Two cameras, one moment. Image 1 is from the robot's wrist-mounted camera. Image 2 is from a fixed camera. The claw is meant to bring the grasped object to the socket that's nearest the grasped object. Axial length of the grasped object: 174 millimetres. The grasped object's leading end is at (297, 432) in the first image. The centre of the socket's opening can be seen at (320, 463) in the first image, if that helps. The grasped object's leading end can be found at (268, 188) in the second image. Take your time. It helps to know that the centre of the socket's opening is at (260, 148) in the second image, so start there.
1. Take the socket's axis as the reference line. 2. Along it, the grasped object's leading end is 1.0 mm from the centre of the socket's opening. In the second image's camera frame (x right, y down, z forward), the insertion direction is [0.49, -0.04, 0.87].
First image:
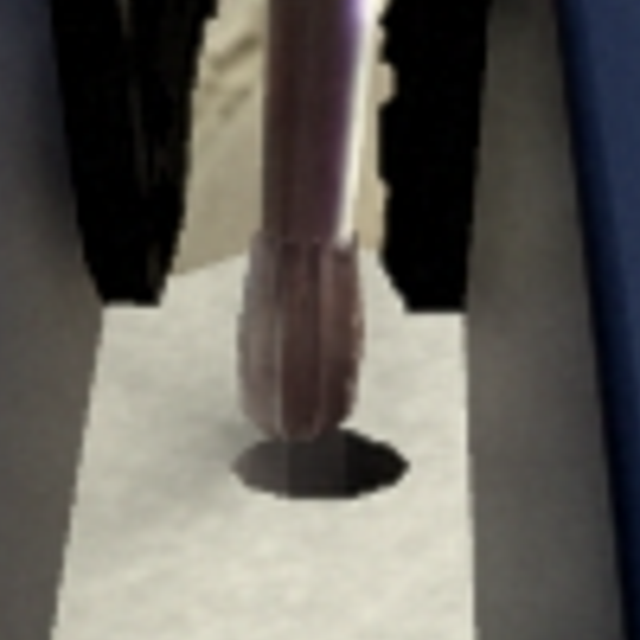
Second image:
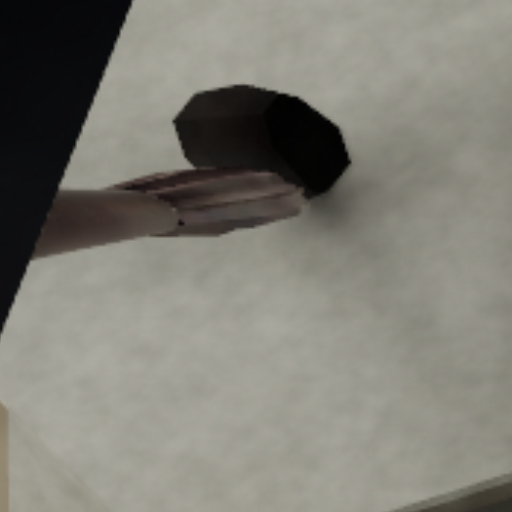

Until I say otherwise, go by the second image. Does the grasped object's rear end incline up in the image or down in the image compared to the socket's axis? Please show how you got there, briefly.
Leading end at (268, 188)
20 mm back along its center line: (119, 221)
If it were straight, that would be at (125, 202)
The difference has a component of 19.1 px down in the image
At about 17.16 px/mm, that's 19.1 / 17.16 = 1.1 mm
Its rear end leans asin(1.1 / 20) = 3° that way, so its leading end points up in the image
Final answer: Down

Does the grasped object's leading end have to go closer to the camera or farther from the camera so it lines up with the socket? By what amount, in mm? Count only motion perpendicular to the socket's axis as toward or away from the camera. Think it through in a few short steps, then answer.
The second image: leading end at (268, 188), socket at (260, 148)
The first image: leading end at (297, 432), socket at (320, 463)
Let g be the gap along the axis, d the offset away from the second image's camera, and s the offset downward in the second image
s ≈ 2.5 mm
In the second image it looks -0.3 mm out along the axis: 0.42 g + 0.91 d - 0.01 s = -0.3
In the first image it looks 2.2 mm out along the axis: 0.7 g + 0.24 d + 0.67 s = 2.2
Solving: g = 1.0 mm, d = -0.8 mm
Final answer: Farther, 0.8 mm

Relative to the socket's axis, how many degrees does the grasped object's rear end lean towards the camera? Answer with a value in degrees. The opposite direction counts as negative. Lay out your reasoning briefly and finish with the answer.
If it were straight, the grasped object would be seen about 25° from end-on
It's seen about 26° from end-on
Its rear end leans 26 - 25 = 1° farther from the camera, so its leading end points closer to the camera
Final answer: -1

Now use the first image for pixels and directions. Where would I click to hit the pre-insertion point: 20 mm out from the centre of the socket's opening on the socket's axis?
(323, 235)

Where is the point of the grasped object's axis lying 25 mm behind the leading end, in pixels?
(300, 122)

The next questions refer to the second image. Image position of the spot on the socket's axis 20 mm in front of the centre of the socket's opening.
(116, 160)

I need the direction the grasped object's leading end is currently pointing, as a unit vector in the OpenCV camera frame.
[0.51, -0.10, 0.86]

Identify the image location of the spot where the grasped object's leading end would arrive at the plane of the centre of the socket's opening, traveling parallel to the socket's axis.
(275, 188)

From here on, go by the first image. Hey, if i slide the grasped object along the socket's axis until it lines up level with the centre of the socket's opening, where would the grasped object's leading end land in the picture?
(297, 442)
